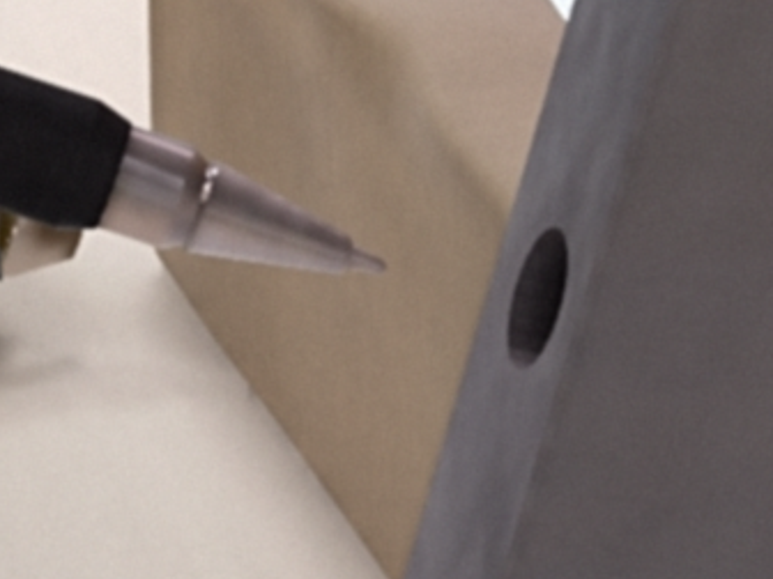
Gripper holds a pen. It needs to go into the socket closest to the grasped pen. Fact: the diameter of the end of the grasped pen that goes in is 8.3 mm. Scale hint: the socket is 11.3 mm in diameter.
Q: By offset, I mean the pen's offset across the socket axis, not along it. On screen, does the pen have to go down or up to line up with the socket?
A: Up

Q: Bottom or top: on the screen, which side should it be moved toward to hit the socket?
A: top

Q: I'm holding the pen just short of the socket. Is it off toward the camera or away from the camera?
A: It's off away from the camera.

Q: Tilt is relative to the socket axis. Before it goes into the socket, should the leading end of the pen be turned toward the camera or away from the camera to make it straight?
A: away

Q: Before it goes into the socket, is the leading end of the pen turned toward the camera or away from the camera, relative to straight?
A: toward

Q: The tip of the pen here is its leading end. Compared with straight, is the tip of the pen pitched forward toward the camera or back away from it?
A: The tip is pitched forward toward the camera.

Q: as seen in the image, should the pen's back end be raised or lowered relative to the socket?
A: it should be lowered.

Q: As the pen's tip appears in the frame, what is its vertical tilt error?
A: Tip tilted down

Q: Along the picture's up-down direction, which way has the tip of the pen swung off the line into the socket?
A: Downward
